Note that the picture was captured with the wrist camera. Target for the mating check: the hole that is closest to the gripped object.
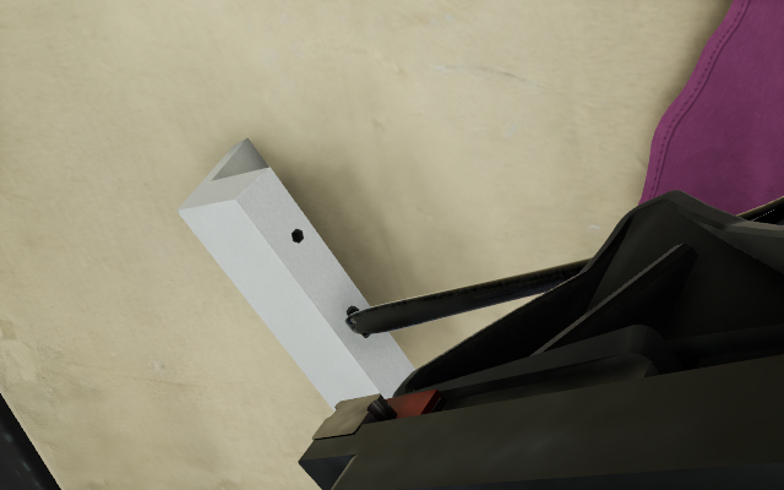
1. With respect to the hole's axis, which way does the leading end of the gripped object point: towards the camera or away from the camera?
away

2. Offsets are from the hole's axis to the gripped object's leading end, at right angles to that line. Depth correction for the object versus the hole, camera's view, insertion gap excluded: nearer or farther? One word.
farther

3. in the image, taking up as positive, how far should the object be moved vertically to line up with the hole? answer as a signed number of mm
+1.7 mm

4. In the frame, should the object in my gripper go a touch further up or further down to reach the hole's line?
up

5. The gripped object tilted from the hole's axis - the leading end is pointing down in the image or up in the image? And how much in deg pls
9.4° down

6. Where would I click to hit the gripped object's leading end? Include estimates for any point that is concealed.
[348, 326]

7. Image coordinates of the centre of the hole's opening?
[359, 321]

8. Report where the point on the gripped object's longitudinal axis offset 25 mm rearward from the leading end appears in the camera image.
[397, 313]

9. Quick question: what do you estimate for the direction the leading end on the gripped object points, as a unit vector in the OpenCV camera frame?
[-0.59, 0.21, 0.78]

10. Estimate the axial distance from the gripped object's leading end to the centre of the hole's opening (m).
0.0043

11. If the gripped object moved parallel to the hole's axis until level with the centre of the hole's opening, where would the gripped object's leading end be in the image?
[340, 326]

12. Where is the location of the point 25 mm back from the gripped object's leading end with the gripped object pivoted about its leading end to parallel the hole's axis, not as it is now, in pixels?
[400, 328]
